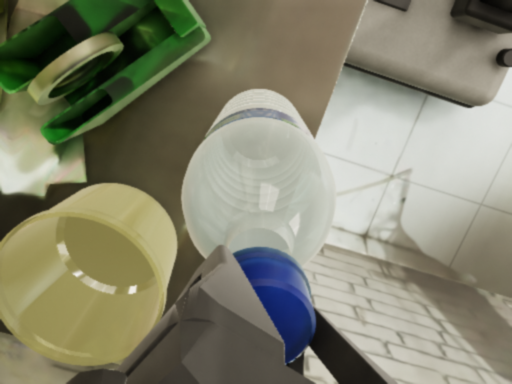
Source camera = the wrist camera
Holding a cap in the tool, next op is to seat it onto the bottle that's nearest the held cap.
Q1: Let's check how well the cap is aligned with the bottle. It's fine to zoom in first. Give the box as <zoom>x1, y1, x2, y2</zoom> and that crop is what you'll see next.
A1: <zoom>150, 180, 340, 370</zoom>
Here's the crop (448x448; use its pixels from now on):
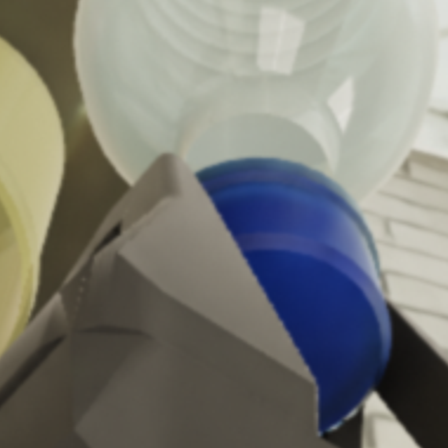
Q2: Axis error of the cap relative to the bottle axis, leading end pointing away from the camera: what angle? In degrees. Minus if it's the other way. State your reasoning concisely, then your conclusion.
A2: Leading end at (255, 266)
10 mm back along its center line: (259, 306)
If it were straight, that would be at (255, 304)
The difference has a component of 1.9 px further from the camera
At about 6.35 px/mm, that's 1.9 / 6.35 = 0.3 mm
Its back end leans asin(0.3 / 10) = 2° that way, so its leading end points nearer to the camera
Answer: -2
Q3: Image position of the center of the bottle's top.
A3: (256, 183)
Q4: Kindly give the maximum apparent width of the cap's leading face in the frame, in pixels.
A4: 241 px
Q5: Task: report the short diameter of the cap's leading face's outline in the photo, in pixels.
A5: 207 px
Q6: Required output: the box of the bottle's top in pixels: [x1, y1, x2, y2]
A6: [179, 113, 332, 251]
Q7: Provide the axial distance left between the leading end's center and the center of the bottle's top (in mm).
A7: 26.4 mm
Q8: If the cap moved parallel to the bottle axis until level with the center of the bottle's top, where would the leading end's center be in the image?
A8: (255, 185)
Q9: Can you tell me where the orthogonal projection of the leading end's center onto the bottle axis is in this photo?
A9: (256, 264)
